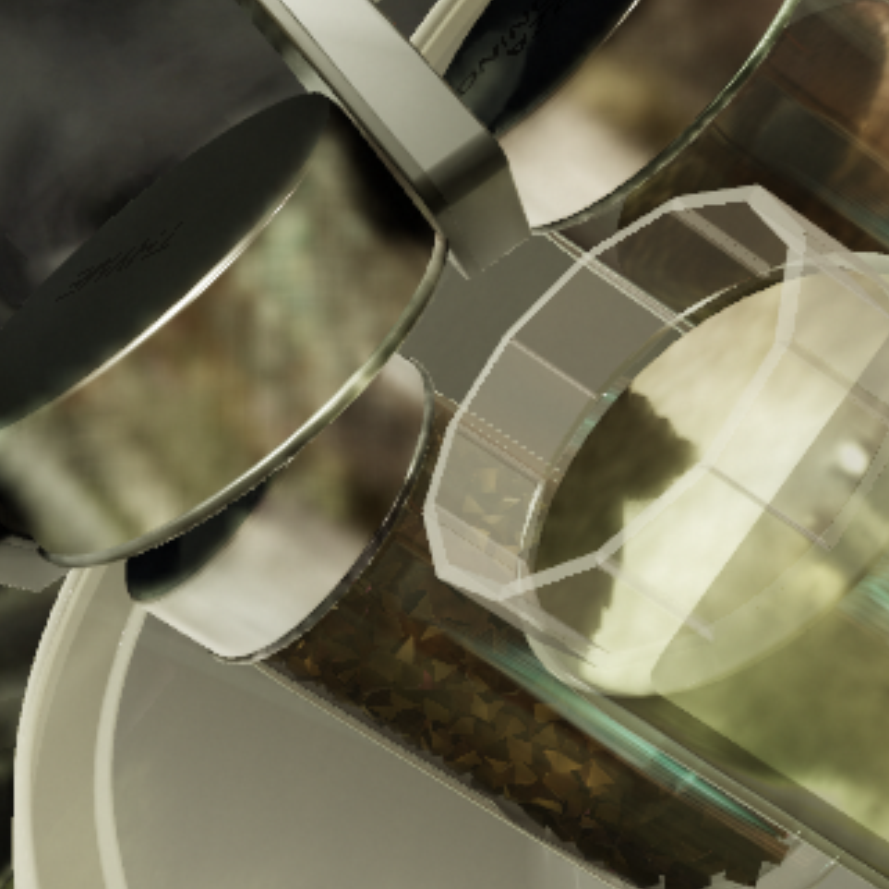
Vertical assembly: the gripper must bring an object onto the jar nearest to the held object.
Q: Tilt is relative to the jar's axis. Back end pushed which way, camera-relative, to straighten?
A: Away from the camera.
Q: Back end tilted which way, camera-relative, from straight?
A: Toward the camera.
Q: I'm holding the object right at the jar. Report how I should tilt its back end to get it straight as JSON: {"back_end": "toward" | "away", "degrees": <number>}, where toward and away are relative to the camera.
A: {"back_end": "away", "degrees": 3}
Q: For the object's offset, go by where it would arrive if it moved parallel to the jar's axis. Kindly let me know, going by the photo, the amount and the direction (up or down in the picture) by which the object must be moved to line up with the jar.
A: Up, 15.6 mm
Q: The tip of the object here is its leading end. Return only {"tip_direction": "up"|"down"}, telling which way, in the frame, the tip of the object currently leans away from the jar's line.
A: {"tip_direction": "down"}
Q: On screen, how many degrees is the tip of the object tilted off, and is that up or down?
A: 15°, down
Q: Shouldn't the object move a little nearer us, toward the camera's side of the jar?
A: Yes
